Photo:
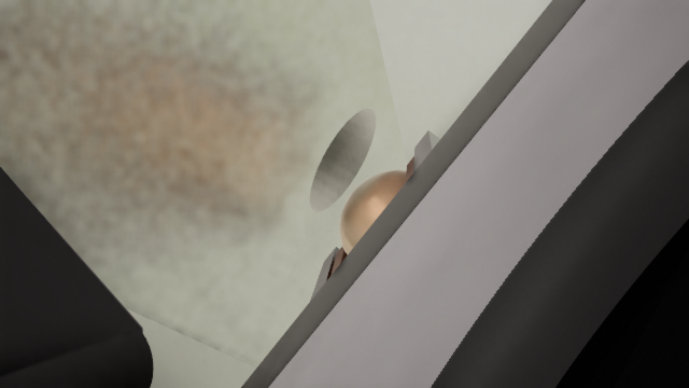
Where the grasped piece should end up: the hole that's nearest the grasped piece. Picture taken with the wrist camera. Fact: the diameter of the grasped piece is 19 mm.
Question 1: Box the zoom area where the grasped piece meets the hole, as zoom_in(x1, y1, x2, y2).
zoom_in(200, 40, 430, 270)
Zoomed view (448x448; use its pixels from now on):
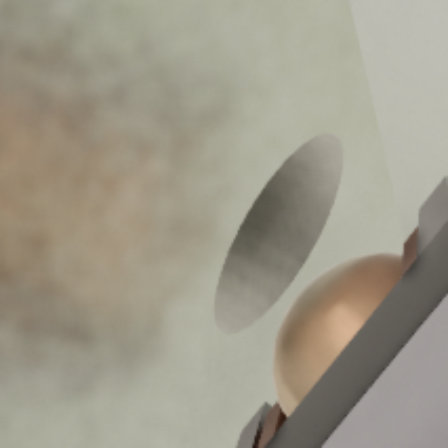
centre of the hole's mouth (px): [280, 235]
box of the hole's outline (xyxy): [213, 133, 343, 333]
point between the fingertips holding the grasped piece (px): [413, 364]
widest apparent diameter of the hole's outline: 227 px
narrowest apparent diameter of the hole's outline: 74 px
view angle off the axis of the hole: 71 degrees
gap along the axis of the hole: 7.1 mm
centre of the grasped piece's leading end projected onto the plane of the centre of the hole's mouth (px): [241, 253]

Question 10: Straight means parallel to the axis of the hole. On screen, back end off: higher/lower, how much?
Lower, 13°

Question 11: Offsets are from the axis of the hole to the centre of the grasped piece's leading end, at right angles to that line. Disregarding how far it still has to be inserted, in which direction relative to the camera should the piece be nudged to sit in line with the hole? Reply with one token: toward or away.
away

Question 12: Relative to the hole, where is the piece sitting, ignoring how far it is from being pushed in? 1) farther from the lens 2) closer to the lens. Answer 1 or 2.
2

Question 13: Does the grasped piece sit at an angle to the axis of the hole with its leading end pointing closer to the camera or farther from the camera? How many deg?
1 degree farther

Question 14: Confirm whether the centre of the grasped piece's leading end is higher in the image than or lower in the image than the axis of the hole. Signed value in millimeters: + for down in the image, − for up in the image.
+3.2

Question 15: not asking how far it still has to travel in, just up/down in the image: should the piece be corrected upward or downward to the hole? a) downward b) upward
b
